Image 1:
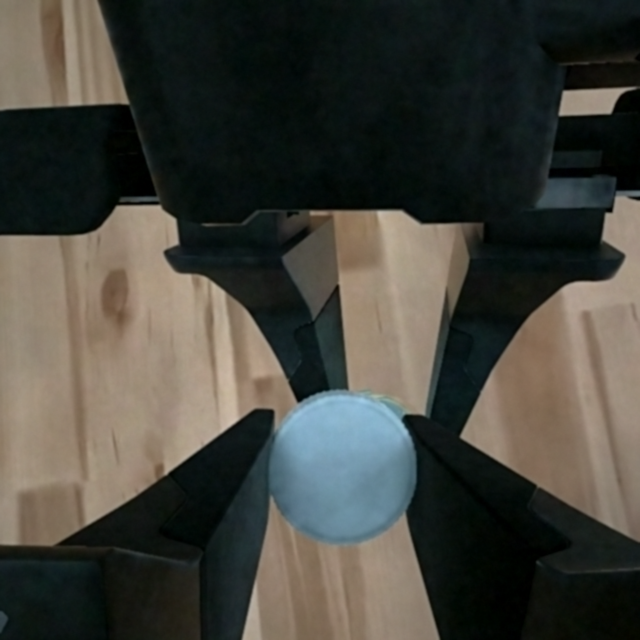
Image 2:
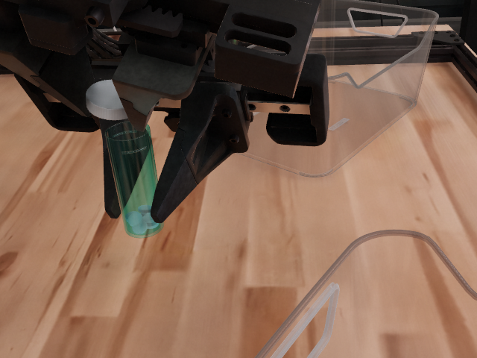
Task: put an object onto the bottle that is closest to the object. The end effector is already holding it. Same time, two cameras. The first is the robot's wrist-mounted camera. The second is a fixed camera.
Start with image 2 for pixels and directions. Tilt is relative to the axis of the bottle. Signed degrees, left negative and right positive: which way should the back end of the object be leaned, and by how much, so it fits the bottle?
-7°

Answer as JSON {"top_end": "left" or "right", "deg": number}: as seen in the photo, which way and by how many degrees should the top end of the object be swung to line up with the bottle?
{"top_end": "left", "deg": 7}

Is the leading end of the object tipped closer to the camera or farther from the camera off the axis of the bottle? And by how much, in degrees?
farther, 12°
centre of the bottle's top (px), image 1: [370, 449]
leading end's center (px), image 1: [340, 460]
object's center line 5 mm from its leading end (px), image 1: [342, 468]
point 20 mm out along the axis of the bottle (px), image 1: [360, 459]
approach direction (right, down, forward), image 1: [0.18, 0.15, 0.97]
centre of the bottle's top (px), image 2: [127, 130]
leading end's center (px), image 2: [113, 104]
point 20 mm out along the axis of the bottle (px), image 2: [121, 93]
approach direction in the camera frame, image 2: [0.05, 0.86, 0.52]
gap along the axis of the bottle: 14 mm
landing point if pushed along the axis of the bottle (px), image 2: [118, 130]
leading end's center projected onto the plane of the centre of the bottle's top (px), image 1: [349, 453]

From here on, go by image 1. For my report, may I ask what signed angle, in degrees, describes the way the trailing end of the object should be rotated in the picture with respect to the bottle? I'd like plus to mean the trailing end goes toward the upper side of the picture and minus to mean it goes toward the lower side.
+8°
